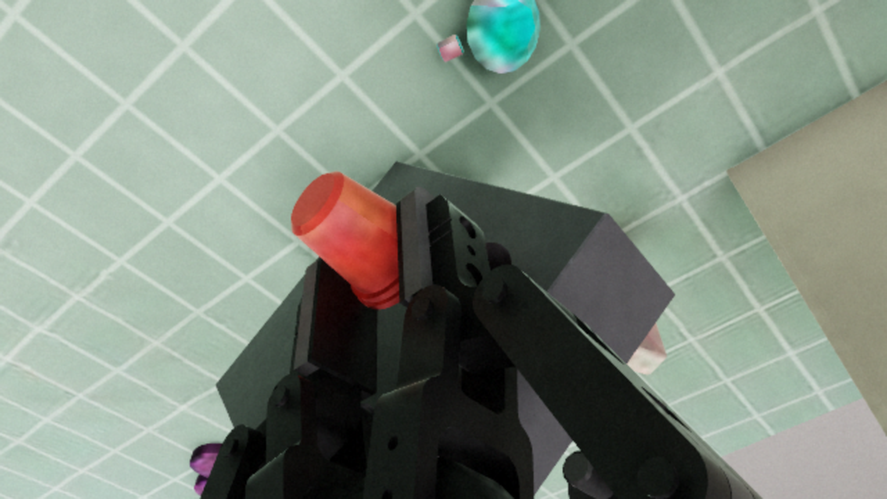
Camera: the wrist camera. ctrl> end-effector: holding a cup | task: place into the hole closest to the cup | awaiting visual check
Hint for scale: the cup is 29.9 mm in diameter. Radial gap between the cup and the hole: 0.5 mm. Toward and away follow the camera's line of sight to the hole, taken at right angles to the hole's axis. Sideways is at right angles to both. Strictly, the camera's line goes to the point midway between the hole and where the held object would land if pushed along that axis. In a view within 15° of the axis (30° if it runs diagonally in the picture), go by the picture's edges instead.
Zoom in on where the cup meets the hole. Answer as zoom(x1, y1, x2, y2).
zoom(250, 90, 620, 460)
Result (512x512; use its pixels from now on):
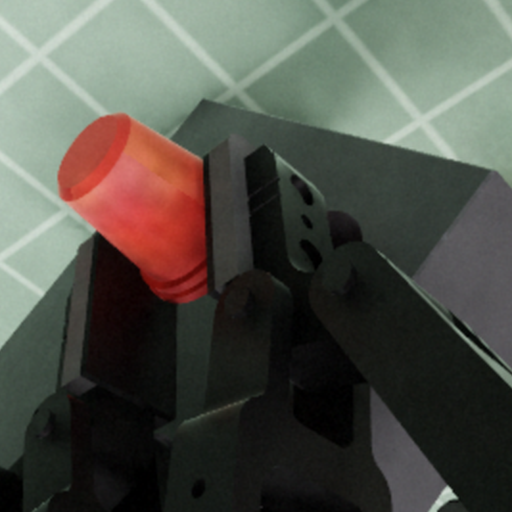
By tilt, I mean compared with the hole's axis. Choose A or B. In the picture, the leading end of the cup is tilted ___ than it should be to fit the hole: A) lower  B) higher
B
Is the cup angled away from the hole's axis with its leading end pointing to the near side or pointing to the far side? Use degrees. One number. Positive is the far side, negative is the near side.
4
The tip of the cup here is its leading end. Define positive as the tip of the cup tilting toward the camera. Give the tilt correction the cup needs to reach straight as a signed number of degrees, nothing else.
4
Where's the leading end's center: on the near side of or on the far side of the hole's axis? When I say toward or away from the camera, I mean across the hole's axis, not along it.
far side
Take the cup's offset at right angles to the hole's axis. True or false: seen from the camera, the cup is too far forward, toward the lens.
False
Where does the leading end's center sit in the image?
[205, 237]
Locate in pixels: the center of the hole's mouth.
[302, 269]
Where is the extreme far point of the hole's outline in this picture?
[273, 245]
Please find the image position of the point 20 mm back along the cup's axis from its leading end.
[132, 184]
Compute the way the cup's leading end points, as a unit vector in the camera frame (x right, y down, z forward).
[0.64, 0.51, 0.57]
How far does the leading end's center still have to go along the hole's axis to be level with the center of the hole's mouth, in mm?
21.8 mm
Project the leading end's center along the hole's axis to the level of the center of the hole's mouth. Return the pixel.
[273, 295]
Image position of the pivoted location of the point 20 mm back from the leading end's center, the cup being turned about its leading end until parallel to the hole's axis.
[134, 177]
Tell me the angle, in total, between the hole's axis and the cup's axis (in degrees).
5
